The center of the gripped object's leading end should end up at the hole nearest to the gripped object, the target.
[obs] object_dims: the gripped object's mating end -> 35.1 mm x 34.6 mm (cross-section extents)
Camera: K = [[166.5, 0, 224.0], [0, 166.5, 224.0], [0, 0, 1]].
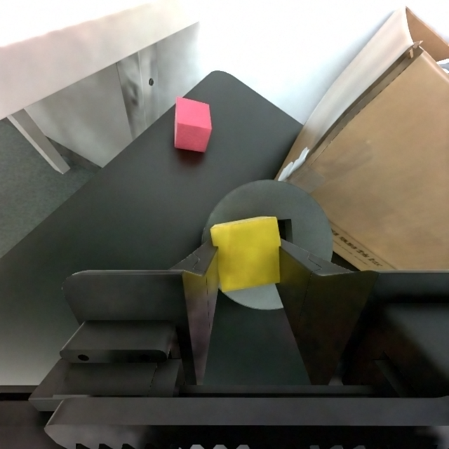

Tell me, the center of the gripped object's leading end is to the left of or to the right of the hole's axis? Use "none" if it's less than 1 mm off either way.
left

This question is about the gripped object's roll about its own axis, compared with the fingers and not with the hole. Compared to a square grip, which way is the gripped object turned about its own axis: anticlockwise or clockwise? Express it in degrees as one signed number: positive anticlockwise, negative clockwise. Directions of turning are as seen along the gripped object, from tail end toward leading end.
+9.9

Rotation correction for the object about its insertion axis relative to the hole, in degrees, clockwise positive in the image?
+4.7

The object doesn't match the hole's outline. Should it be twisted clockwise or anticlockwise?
clockwise

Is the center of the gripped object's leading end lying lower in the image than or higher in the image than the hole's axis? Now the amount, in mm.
higher, 1.7 mm

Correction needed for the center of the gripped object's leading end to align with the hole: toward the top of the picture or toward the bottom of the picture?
down

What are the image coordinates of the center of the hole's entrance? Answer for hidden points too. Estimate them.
[267, 245]

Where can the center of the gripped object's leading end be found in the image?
[241, 243]

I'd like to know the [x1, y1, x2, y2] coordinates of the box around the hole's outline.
[240, 218, 295, 272]

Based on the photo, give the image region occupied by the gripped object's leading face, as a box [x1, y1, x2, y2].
[214, 216, 269, 270]

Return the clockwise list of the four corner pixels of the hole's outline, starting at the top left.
[240, 223], [291, 218], [295, 268], [244, 272]

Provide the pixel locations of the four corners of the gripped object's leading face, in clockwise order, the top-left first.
[214, 224], [261, 216], [269, 262], [222, 270]

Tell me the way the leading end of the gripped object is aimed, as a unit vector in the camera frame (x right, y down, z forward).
[0.01, -0.06, 1.00]

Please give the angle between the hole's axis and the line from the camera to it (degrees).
17.3°

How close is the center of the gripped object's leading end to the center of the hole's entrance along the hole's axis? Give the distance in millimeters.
1.0 mm

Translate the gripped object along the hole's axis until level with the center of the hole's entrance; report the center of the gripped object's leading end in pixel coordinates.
[241, 243]

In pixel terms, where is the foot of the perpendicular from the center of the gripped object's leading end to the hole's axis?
[268, 246]
